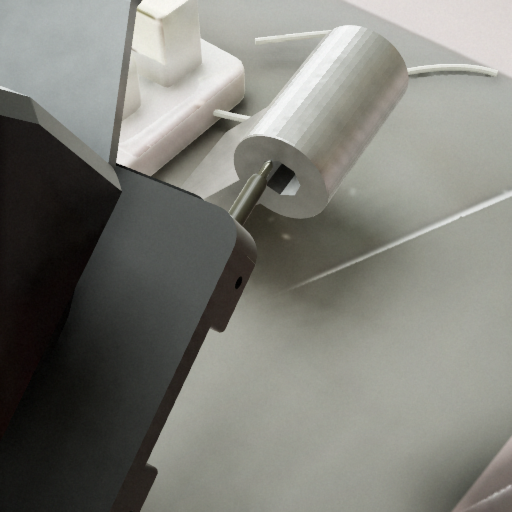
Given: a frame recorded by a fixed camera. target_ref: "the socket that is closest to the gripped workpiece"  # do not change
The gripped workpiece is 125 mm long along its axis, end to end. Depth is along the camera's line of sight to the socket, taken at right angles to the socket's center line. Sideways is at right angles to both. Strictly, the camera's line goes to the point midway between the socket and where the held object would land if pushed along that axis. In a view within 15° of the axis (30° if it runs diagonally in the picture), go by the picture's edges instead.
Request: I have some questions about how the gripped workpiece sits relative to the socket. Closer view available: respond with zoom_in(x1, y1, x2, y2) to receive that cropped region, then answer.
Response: zoom_in(220, 120, 370, 270)
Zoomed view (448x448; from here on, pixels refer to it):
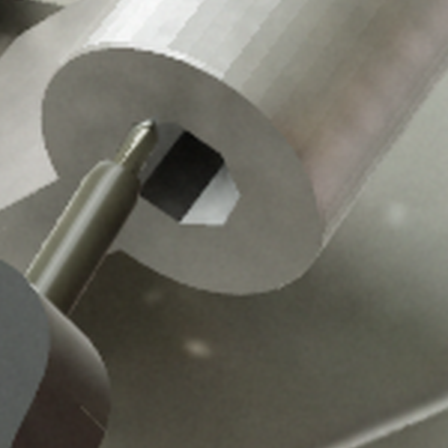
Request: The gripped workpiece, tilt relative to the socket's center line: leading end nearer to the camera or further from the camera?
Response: nearer
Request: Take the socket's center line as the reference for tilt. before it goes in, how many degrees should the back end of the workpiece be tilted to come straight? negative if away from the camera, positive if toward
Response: +12.1°
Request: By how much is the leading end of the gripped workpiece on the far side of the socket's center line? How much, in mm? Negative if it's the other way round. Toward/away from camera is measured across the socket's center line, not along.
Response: -6.2
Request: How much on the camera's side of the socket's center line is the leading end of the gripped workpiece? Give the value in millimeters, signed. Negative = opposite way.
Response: 6.2
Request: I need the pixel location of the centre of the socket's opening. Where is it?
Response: (177, 173)
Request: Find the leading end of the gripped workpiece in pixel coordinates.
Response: (159, 112)
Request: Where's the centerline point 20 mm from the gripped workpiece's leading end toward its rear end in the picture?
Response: (60, 273)
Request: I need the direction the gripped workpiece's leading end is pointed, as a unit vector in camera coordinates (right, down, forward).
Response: [0.48, -0.80, 0.37]
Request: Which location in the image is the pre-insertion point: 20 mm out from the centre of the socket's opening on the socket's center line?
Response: (78, 305)
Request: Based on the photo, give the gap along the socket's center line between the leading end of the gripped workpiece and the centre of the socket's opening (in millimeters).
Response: 0.3 mm
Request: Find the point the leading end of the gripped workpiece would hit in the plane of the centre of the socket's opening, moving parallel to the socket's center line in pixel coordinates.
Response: (160, 110)
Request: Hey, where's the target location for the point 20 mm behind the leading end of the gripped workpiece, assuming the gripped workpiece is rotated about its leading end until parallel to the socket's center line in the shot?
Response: (57, 244)
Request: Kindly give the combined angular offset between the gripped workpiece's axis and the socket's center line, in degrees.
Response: 13.2 degrees
